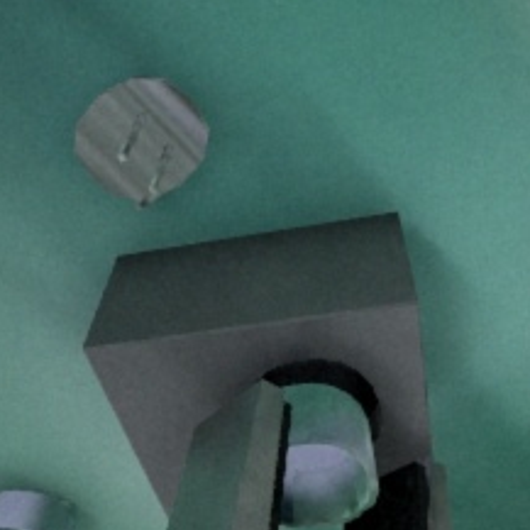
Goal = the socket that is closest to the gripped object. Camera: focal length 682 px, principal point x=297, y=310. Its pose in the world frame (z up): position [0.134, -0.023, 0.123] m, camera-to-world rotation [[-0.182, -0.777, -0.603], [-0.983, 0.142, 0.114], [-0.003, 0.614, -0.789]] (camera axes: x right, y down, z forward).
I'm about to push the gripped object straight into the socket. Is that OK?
Not yet. Swing the gripped object's rear end 2° to the left and 4° toward the viewer, pivoting on its leading end. Move the gripped object 1.5 mm to the right. Then slide it straight in.
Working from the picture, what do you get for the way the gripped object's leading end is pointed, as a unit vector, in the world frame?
[0.07, 0.03, -1.00]
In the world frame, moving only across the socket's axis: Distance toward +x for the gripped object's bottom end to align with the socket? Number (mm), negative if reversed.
-1.0
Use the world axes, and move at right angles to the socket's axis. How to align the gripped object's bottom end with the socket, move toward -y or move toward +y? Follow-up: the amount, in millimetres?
-y, 1.4 mm
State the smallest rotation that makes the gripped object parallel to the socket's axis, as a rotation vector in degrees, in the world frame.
[-2, 4, 0]
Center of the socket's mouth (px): x=315, y=415
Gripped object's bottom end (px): x=308, y=428
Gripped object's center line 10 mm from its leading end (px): x=310, y=473
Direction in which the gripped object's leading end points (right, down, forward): [-0.04, -0.66, 0.75]
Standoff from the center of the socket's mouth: 4.1 mm
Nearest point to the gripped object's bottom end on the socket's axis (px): x=316, y=431
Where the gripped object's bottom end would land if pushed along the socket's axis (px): x=307, y=413
